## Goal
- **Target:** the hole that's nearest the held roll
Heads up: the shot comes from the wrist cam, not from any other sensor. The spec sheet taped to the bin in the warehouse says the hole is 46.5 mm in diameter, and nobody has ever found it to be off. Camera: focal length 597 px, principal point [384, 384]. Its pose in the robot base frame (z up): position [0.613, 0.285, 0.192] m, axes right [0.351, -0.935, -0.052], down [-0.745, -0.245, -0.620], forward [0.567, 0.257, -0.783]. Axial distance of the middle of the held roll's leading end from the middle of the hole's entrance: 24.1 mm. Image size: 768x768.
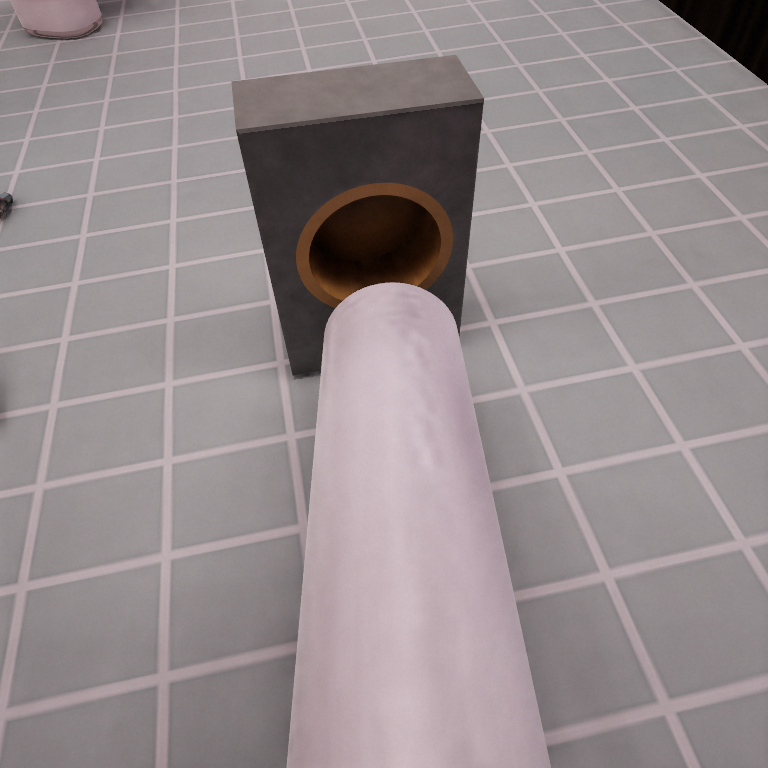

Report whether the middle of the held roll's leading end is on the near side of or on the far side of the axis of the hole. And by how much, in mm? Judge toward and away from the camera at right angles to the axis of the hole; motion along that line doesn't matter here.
far side, 17.1 mm

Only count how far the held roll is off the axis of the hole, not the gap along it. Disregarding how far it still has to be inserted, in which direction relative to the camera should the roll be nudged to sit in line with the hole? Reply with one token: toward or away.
toward

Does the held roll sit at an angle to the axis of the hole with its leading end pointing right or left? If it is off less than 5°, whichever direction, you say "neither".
right

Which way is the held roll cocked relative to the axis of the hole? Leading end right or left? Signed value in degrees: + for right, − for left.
7.1

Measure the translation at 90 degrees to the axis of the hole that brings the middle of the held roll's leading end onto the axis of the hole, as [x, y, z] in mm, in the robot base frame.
[0.3, -0.5, 17.4]

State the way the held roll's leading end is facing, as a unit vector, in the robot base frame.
[0.90, 0.38, -0.20]

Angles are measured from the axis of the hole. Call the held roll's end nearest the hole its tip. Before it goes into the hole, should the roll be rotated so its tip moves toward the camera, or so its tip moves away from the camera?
It should be rotated so its tip moves toward the camera.

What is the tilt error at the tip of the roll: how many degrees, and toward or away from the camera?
13.1° away from the camera

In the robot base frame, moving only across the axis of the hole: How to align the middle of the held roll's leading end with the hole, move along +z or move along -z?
+z
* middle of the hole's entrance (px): [375, 254]
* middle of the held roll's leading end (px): [390, 338]
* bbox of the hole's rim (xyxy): [309, 195, 441, 304]
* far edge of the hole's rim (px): [389, 300]
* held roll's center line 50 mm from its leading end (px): [397, 441]
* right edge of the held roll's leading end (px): [455, 323]
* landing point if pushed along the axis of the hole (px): [377, 291]
